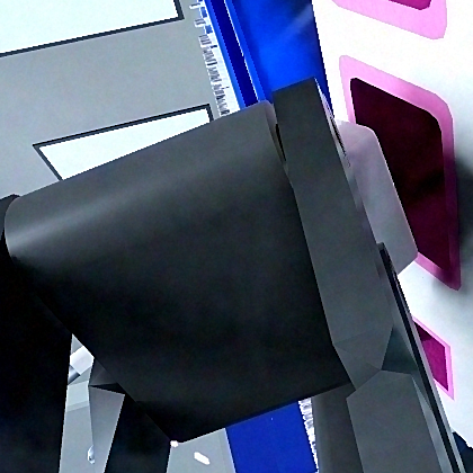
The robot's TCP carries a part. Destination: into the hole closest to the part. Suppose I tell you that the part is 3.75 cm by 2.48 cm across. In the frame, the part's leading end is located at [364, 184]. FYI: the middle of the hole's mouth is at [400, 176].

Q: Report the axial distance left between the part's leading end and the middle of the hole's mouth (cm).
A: 0.53
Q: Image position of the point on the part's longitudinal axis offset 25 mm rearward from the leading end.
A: [284, 249]
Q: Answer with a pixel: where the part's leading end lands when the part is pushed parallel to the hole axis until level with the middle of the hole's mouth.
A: [382, 173]
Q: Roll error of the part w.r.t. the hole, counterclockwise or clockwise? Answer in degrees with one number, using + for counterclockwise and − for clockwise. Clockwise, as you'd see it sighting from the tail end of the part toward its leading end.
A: 8
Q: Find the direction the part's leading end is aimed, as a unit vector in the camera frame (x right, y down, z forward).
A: [0.71, -0.59, 0.39]
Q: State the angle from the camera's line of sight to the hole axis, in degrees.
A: 61
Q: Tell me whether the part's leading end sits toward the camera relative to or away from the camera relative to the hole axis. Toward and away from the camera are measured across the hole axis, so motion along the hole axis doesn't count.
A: Away
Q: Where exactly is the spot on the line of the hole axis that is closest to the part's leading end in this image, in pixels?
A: [382, 187]
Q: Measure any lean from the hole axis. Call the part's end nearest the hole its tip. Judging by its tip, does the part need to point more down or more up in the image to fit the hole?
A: down
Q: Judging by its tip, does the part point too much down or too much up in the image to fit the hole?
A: up
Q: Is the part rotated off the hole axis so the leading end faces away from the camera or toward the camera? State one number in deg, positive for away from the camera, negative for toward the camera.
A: 0
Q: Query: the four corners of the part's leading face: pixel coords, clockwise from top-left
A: [305, 107], [375, 126], [422, 258], [356, 227]
